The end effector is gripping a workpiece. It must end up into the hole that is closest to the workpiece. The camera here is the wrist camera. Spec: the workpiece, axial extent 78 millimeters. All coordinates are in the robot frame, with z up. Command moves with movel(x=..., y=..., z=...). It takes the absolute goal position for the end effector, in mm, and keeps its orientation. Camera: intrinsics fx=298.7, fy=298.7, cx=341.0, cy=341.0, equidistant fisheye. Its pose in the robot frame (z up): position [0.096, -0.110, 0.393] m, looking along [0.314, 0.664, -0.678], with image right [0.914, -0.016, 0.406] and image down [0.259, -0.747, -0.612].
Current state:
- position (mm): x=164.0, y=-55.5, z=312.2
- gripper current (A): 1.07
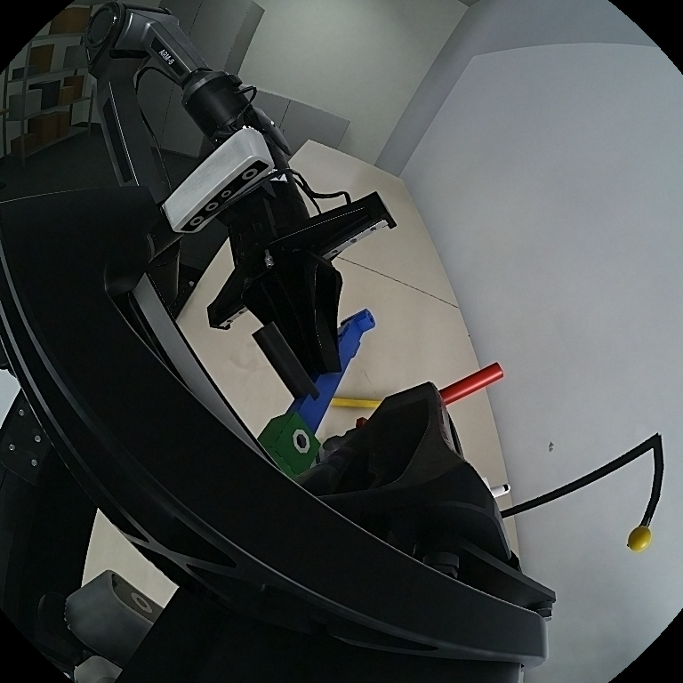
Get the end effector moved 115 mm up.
movel(x=164.0, y=-55.5, z=427.2)
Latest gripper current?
1.07 A
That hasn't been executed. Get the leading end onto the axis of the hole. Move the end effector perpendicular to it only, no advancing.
movel(x=163.3, y=-50.2, z=312.7)
